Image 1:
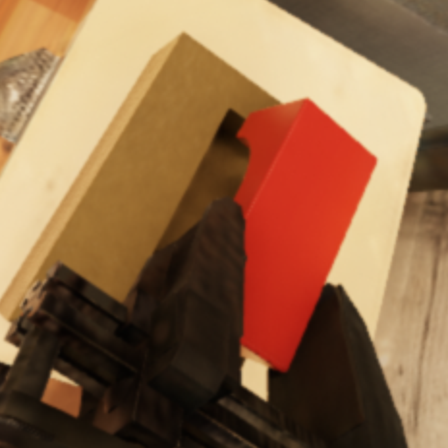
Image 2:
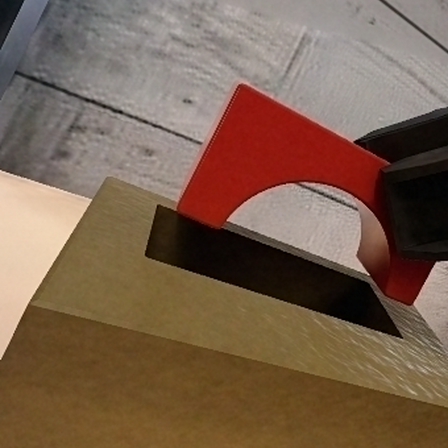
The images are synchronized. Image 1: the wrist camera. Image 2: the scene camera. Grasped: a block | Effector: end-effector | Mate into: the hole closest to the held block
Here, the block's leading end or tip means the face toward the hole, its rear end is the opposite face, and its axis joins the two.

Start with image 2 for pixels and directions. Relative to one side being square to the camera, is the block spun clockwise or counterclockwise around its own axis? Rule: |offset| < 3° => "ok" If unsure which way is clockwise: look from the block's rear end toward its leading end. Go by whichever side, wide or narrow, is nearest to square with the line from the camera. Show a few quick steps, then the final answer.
Across its leading end, its midline runs from [178, 196] to [394, 286]
Square to the camera, that would run from [185, 190] to [400, 297]
So it's rolled about 16° counterclockwise
Final answer: counterclockwise
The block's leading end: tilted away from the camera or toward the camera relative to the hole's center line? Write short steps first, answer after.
If it were straight, the block would be seen about 73° from end-on
It's seen about 77° from end-on
Its rear end leans 77 - 73 = 4° away from the camera, so its leading end points toward the camera
Final answer: toward
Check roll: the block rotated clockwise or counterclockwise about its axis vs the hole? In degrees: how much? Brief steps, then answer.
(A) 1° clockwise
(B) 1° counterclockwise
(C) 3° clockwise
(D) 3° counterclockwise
Across its leading end, its midline runs from [178, 196] to [394, 286]
Matched to the hole, that would run from [177, 198] to [392, 284]
So it's rolled about 3° clockwise
Final answer: C
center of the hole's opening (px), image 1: [225, 224]
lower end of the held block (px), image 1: [237, 224]
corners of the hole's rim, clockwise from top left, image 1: [229, 107], [305, 161], [221, 356], [127, 302]
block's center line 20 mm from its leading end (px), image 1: [275, 226]
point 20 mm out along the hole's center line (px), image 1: [258, 223]
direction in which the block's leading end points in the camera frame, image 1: [-0.50, 0.20, 0.85]
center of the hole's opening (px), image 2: [282, 272]
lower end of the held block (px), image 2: [298, 246]
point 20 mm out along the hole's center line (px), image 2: [319, 206]
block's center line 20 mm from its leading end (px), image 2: [334, 177]
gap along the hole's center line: 8.1 mm
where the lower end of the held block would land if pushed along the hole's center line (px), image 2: [283, 273]
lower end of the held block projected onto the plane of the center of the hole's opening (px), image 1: [224, 224]
